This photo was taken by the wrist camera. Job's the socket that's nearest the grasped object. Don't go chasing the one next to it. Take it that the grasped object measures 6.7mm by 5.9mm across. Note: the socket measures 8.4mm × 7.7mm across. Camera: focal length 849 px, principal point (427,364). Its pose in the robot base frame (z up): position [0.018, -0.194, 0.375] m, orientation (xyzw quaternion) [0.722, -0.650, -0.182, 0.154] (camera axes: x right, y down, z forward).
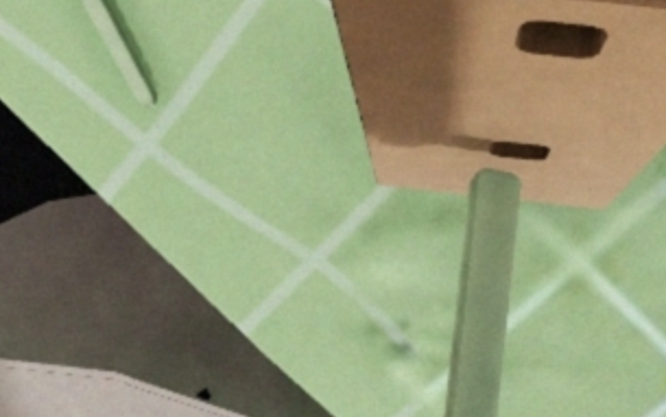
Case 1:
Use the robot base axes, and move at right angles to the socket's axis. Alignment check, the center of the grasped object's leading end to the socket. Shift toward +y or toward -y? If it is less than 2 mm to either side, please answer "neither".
-y
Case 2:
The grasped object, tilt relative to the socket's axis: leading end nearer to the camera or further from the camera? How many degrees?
11° further
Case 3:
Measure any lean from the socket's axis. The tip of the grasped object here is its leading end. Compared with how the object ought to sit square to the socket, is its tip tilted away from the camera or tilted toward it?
Away from the camera
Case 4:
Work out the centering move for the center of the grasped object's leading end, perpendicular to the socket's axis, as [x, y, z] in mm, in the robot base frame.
[-0.7, -3.0, -1.3]
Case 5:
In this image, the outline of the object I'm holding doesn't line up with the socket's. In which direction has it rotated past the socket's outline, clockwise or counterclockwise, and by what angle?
Clockwise, 12°.
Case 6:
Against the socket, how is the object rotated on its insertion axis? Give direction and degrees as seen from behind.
Clockwise 12°
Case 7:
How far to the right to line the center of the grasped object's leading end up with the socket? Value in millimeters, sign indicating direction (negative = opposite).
3
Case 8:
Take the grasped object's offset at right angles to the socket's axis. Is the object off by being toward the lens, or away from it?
Toward the lens, 2 mm.
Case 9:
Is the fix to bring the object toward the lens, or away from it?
Away from the lens, 2 mm.
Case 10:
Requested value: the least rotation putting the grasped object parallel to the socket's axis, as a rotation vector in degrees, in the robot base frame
[0, -11, 0]
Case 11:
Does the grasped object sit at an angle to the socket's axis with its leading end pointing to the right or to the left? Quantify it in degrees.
0°
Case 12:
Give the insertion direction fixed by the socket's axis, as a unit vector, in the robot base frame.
[0.87, 0.00, -0.49]
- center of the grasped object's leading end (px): (495,177)
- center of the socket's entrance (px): (519,151)
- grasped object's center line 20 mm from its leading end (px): (481,314)
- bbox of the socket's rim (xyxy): [488, 141, 550, 160]
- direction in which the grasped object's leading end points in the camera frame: [0.11, -0.97, 0.22]
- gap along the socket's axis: 4 mm
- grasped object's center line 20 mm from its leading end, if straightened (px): (480,319)
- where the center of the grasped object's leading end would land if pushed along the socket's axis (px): (498,145)
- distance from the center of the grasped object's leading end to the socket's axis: 3 mm
